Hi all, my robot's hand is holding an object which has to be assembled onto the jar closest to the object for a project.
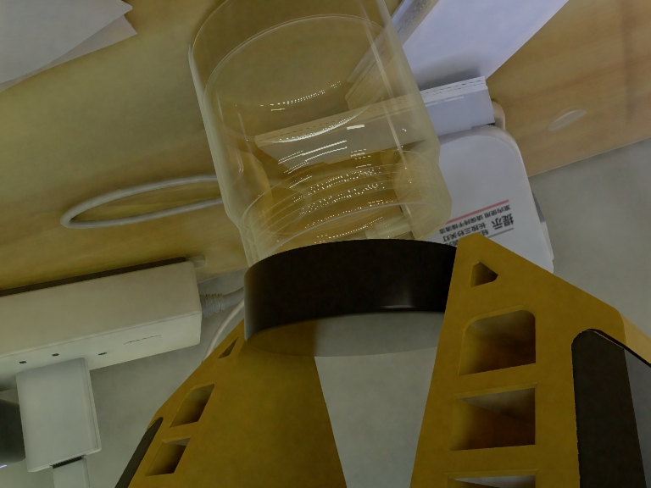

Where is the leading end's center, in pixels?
(361, 274)

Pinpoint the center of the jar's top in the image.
(353, 246)

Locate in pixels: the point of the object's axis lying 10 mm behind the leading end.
(365, 320)

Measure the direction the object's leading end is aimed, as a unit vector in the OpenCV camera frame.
[-0.06, -0.94, 0.34]

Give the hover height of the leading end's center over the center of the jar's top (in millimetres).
6.5 mm

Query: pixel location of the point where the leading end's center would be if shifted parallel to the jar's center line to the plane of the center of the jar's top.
(352, 246)

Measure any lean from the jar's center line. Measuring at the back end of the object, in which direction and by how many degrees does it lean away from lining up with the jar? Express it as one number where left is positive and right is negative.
+12.2°

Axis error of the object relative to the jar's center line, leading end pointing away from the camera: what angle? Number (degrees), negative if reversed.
+3.8

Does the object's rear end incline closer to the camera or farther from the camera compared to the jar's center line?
Closer
